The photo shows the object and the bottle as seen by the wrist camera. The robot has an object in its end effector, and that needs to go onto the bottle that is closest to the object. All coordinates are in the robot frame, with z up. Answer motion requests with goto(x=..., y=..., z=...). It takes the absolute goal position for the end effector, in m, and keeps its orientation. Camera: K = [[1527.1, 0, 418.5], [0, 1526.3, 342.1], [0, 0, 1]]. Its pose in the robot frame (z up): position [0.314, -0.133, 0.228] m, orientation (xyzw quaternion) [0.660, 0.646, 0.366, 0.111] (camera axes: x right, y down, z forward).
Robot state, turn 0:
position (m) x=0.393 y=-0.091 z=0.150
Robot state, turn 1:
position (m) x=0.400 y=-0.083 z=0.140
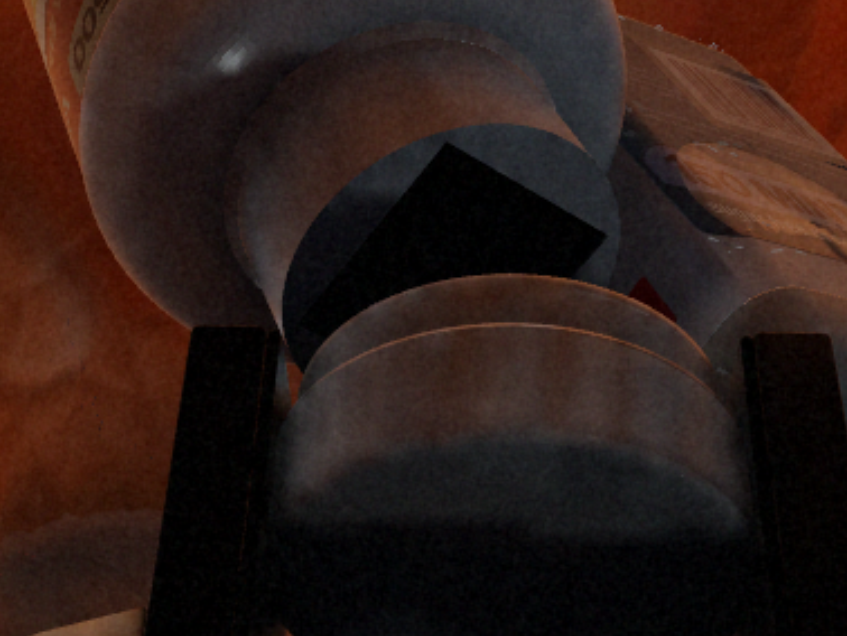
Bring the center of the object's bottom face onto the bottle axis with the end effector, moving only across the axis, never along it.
goto(x=0.394, y=-0.084, z=0.140)
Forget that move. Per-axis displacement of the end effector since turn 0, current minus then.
x=0.007 y=0.008 z=-0.010
